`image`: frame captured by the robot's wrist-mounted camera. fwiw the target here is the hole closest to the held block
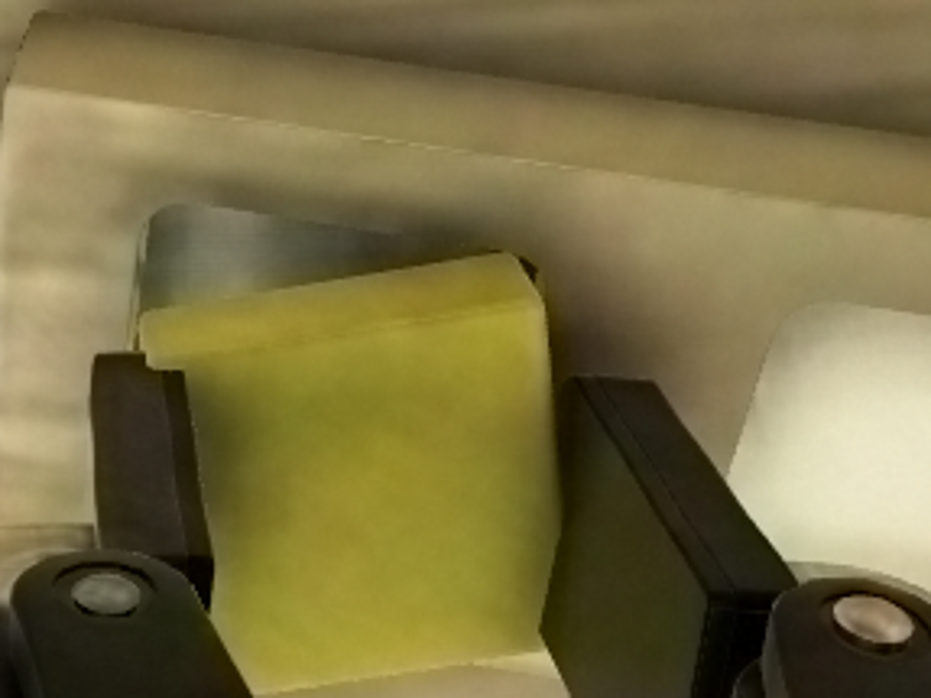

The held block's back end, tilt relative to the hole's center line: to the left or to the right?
Right
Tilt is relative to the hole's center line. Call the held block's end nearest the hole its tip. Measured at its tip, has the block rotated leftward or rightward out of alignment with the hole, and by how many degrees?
Leftward, 10°
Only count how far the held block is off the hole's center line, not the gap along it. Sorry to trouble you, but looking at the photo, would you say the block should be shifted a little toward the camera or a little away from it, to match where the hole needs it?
away
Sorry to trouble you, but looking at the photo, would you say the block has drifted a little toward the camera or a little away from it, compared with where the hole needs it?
toward
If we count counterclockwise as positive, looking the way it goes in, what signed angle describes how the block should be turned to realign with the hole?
-15°
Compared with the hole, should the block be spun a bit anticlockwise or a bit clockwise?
clockwise
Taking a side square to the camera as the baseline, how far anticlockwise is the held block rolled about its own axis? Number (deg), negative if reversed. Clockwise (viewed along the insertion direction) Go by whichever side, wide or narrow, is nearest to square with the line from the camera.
-9
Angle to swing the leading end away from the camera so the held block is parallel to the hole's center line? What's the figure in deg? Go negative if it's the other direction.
-12
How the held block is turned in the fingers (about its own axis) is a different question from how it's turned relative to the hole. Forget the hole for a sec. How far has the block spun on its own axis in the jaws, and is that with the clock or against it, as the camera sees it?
13 degrees against the clock
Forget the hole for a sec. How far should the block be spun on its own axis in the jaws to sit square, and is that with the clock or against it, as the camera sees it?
13 degrees with the clock
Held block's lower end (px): [346, 449]
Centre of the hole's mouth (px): [315, 404]
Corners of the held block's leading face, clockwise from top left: [134, 308], [515, 245], [547, 582], [191, 638]
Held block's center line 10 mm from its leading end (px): [365, 507]
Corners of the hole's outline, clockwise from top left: [144, 195], [558, 261], [471, 594], [102, 529]
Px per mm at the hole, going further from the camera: 9.3
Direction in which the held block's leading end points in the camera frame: [0.00, -0.38, 0.92]
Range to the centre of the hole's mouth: 18.7 cm
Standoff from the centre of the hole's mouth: 0.78 cm
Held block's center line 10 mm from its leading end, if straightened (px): [339, 527]
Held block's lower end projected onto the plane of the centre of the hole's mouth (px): [351, 393]
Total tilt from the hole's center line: 16 degrees
